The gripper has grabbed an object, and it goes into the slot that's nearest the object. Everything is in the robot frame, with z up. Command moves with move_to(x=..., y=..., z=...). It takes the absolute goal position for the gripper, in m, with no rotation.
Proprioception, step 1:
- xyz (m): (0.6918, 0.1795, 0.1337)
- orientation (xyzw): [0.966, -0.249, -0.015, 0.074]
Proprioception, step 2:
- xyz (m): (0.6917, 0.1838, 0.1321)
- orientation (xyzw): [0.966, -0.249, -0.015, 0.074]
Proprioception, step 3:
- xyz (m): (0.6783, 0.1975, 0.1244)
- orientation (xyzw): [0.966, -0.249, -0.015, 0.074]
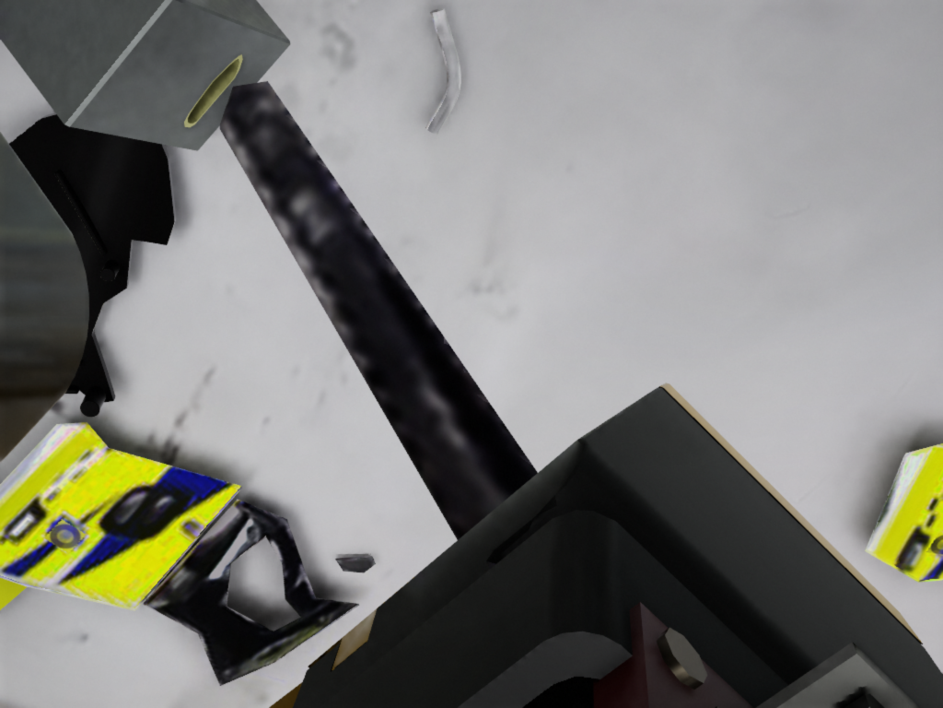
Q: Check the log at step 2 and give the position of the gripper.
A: (0.6917, 0.1838, 0.1321)
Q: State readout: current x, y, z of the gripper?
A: (0.6783, 0.1975, 0.1244)
